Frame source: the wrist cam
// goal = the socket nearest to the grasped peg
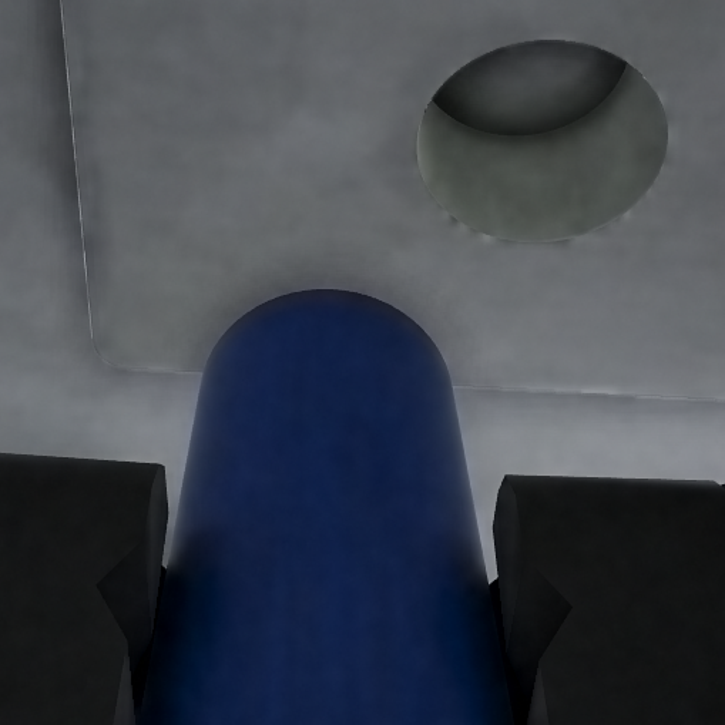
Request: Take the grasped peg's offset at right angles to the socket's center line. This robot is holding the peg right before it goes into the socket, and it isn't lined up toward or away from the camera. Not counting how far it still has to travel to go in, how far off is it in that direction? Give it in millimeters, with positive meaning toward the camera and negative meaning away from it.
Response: -8.0 mm
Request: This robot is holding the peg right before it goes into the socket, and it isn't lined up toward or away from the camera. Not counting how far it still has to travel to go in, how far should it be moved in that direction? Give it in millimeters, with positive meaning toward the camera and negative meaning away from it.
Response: +8.0 mm
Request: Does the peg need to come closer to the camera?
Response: Yes.
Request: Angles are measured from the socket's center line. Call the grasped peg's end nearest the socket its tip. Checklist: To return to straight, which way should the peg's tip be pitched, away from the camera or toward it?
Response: The tip should be pitched 15° toward the camera.
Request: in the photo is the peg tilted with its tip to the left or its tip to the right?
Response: left
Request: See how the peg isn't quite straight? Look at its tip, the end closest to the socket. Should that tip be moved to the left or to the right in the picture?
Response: Right
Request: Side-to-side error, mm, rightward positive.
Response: -15.2 mm
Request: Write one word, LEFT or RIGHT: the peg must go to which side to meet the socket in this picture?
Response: RIGHT
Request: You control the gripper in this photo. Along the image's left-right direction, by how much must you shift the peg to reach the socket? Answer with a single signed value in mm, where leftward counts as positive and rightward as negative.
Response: -15.2 mm
